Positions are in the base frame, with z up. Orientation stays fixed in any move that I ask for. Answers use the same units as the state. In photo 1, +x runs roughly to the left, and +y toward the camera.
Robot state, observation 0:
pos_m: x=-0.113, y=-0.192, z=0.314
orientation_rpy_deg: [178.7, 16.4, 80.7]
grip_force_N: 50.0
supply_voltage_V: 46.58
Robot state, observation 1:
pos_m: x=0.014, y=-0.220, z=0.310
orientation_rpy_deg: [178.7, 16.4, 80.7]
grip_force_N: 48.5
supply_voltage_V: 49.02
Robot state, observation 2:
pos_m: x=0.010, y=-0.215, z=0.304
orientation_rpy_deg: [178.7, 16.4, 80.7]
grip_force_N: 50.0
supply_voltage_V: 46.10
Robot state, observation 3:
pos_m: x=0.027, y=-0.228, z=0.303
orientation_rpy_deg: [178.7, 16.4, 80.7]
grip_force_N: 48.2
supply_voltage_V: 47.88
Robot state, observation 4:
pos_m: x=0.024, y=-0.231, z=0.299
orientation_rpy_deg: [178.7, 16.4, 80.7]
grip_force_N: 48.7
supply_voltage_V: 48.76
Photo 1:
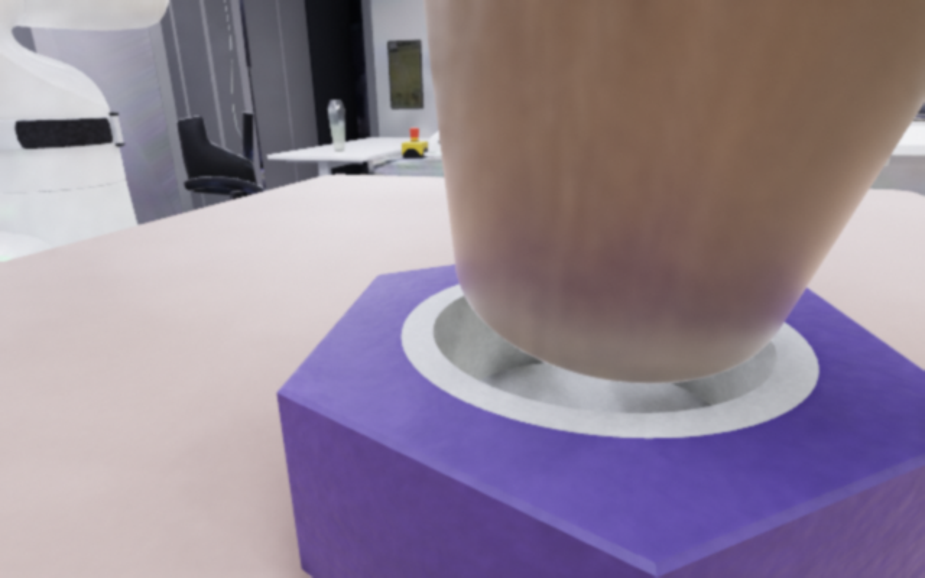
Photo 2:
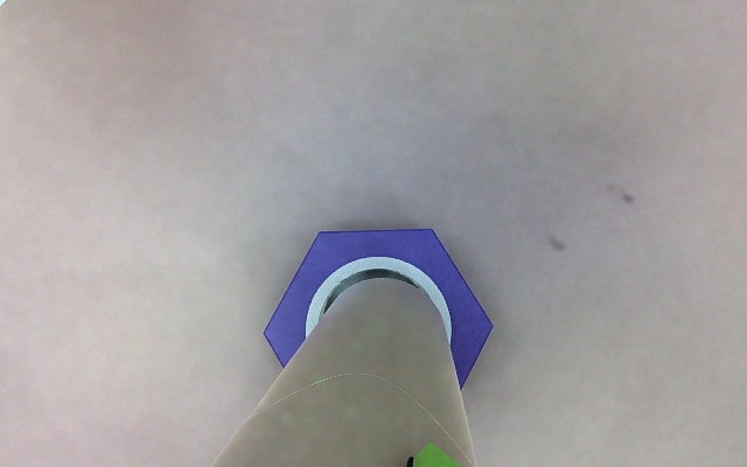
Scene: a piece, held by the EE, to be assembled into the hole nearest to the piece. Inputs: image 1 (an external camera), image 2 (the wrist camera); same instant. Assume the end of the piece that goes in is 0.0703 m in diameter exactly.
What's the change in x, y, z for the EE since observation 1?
x=0.010, y=-0.011, z=-0.011
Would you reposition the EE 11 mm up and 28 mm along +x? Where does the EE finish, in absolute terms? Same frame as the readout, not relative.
x=0.052, y=-0.231, z=0.310
